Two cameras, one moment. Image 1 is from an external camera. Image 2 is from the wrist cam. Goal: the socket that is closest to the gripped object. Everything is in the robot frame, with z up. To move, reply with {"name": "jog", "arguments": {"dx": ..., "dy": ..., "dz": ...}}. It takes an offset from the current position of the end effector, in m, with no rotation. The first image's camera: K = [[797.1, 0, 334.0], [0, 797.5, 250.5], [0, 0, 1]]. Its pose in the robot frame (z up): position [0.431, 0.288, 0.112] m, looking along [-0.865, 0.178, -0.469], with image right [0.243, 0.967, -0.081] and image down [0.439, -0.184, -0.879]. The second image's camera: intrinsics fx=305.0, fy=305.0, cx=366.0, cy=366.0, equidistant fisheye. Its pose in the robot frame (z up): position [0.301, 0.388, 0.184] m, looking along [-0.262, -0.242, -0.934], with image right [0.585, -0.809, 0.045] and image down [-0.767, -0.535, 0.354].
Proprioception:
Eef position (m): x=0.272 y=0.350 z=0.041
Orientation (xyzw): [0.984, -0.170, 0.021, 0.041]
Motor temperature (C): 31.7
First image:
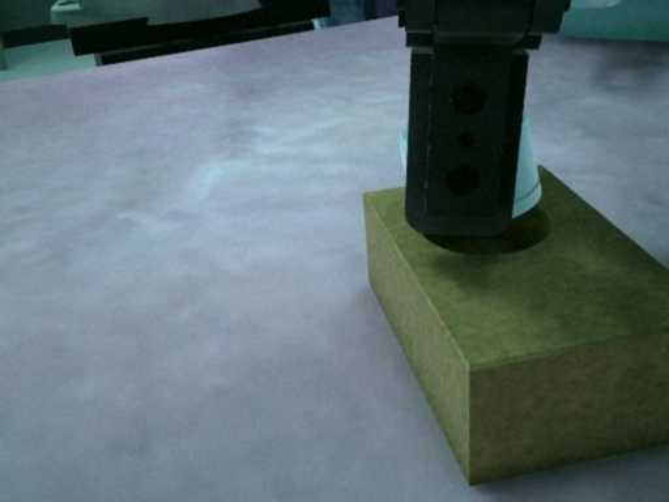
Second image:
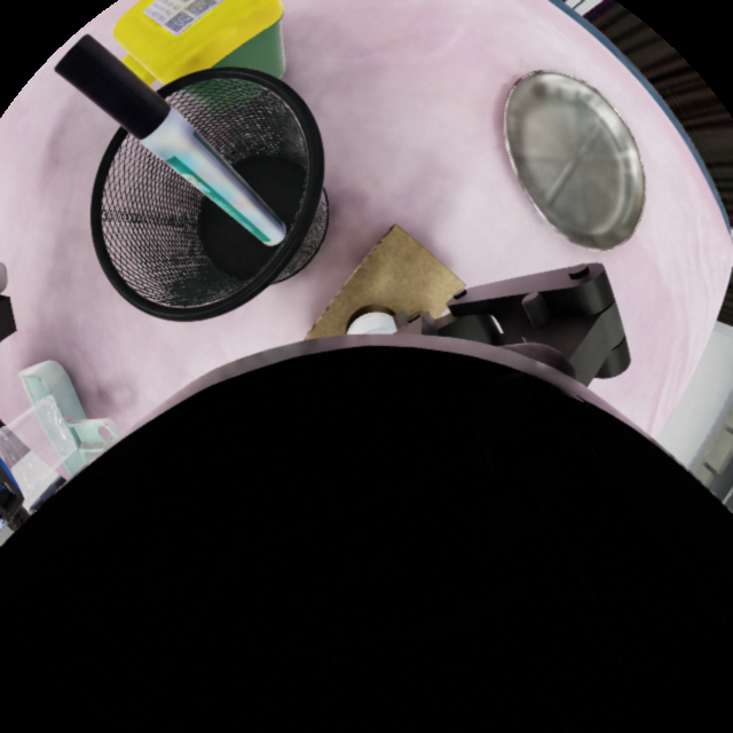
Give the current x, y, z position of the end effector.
x=0.272 y=0.350 z=0.041
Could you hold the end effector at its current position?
{"name": "jog", "arguments": {"dx": 0.000, "dy": 0.000, "dz": 0.000}}
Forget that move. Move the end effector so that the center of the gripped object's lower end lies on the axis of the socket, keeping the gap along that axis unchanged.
{"name": "jog", "arguments": {"dx": 0.002, "dy": 0.001, "dz": 0.000}}
